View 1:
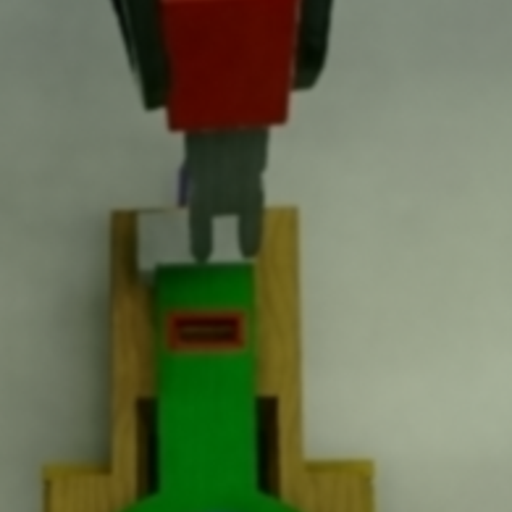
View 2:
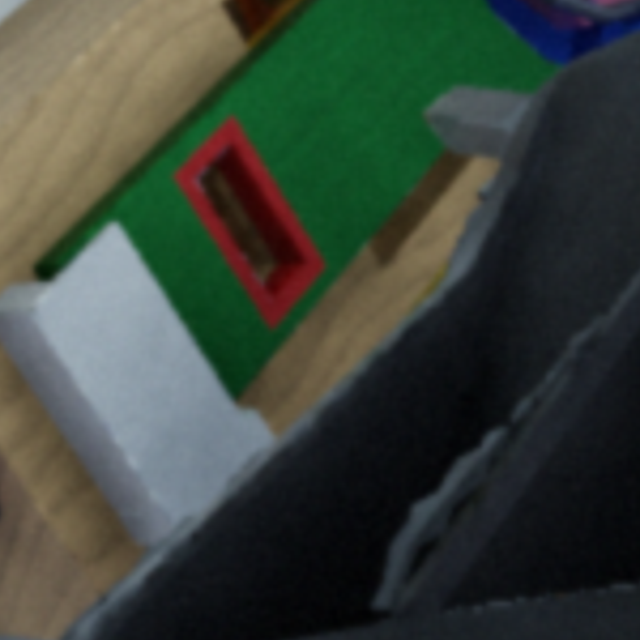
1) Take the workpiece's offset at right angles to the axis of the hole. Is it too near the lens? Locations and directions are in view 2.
Yes
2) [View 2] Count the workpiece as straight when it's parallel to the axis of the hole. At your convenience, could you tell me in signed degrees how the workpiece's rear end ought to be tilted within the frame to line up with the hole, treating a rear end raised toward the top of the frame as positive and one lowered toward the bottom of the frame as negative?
+10°
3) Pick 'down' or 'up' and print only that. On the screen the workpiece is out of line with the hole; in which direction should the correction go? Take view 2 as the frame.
down
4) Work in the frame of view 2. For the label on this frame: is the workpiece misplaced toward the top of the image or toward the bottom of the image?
Top
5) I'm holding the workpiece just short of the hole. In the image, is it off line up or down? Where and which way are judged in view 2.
up
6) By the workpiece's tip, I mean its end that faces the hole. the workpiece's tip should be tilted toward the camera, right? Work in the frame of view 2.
yes
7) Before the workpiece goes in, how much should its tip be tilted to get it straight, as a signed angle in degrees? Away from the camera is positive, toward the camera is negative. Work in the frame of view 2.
-14°
